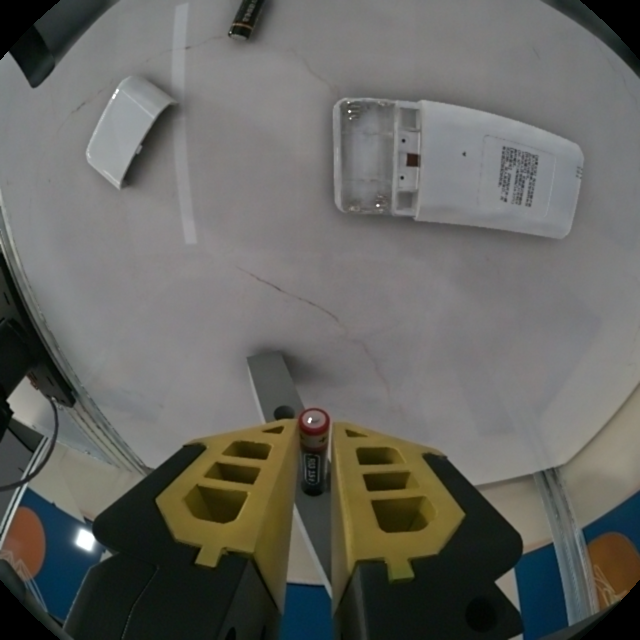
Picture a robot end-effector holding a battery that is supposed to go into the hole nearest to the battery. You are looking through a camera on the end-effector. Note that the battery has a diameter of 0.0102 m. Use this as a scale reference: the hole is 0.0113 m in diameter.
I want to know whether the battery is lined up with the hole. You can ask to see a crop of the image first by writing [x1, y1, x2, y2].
[280, 430, 380, 530]
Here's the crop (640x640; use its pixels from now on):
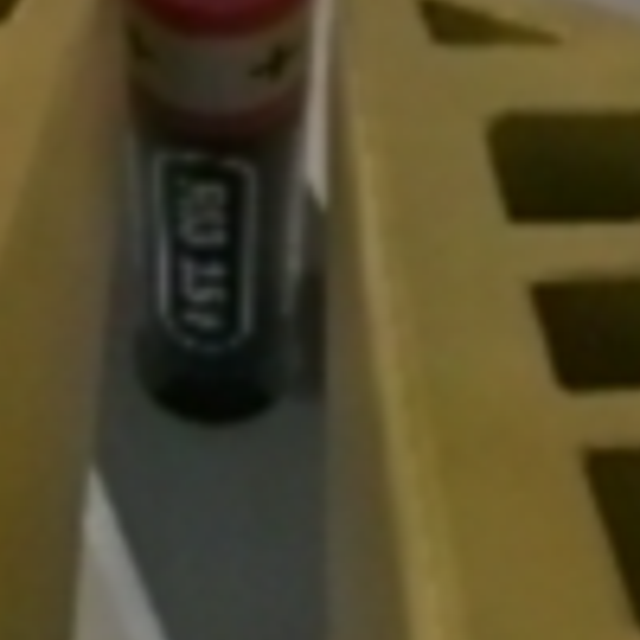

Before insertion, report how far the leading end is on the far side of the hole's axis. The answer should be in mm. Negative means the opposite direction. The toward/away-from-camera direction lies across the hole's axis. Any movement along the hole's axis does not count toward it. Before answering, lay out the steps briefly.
Leading end at (218, 317), hole at (215, 353)
Gap along the axis ≈ 3.0 mm
Pushed straight in, it lands at (217, 333)
Its miss has a component of 19.6 px away from the camera
Scale that way ≈ 12.92 px/mm
Offset = 19.6 / 12.92 = 1.5 mm
=> 1.5

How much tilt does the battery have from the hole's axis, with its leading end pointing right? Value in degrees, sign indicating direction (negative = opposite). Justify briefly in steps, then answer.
Leading end at (218, 317)
30 mm back along its center line: (218, 79)
If it were straight, that would be at (228, 111)
The difference has a component of 12.5 px left
At about 18.47 px/mm, that's 12.5 / 18.47 = 0.7 mm
Its tail end leans asin(0.7 / 30) = 1° that way, so its leading end points right
=> 1

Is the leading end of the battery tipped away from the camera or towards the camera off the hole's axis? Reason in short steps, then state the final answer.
If it were straight, the battery would be seen about 22° from end-on
It's seen about 26° from end-on
Its tail end leans 26 - 22 = 4° away from the camera, so its leading end points towards the camera
=> towards
